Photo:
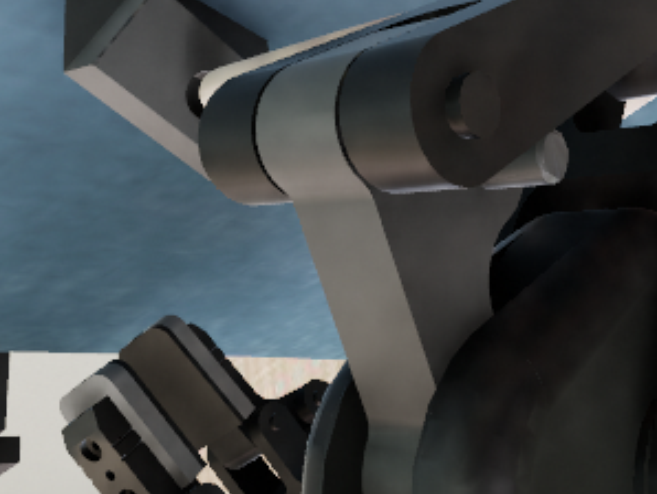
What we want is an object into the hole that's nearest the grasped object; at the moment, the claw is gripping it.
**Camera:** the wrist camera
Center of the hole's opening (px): [210, 96]
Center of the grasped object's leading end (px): [217, 94]
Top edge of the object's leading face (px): [213, 71]
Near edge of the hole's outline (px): [186, 100]
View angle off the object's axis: 35°
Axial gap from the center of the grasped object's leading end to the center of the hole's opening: 9.0 mm
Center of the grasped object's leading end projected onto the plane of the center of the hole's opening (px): [200, 97]
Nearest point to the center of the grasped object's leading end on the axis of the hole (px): [227, 92]
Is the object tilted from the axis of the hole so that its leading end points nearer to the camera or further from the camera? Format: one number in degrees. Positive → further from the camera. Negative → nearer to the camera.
-2
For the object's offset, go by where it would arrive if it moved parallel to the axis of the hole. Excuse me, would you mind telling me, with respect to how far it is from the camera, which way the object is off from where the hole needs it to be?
Too near the camera
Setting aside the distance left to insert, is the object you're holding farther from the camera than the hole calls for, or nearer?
Nearer
